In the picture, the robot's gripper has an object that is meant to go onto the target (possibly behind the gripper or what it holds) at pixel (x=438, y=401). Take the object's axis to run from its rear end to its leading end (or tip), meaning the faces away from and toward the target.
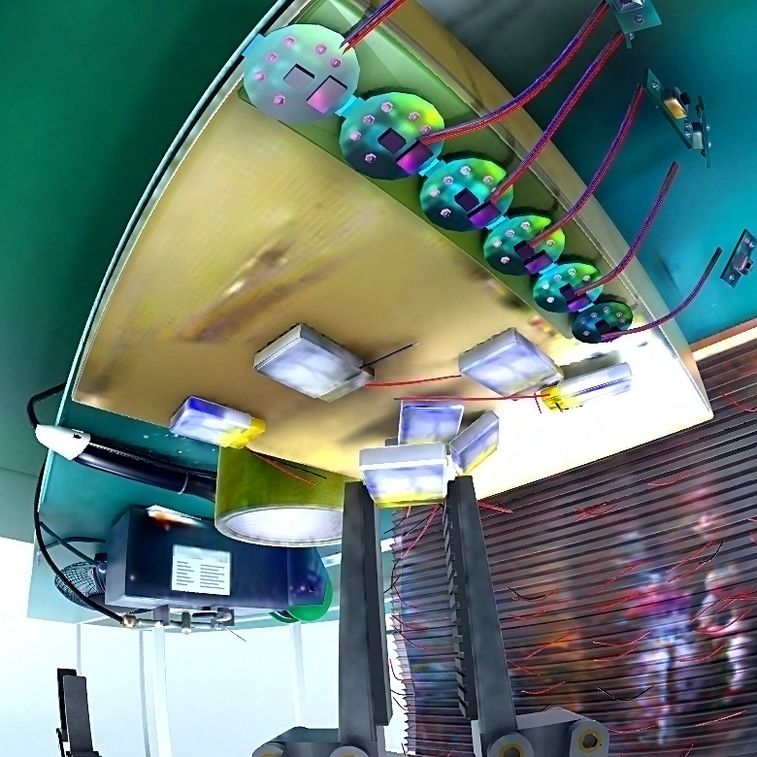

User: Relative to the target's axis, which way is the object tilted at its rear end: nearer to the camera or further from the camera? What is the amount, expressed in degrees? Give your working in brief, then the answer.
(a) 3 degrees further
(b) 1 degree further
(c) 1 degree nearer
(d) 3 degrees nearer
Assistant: Leading end at [447, 497]
10 mm back along its center line: [450, 529]
If it were straight, that would be at [451, 529]
The difference has a component of 0.5 px nearer to the camera
At about 0.77 px/mm, that's 0.5 / 0.77 = 0.6 mm
Its rear end leans asin(0.6 / 10) = 3° that way, so its leading end points further from the camera
Answer: d
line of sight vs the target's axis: 61 degrees
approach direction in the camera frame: [-0.10, -0.93, 0.36]
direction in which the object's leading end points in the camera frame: [-0.09, -0.91, 0.41]
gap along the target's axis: 33.5 mm
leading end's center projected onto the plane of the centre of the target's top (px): [437, 400]
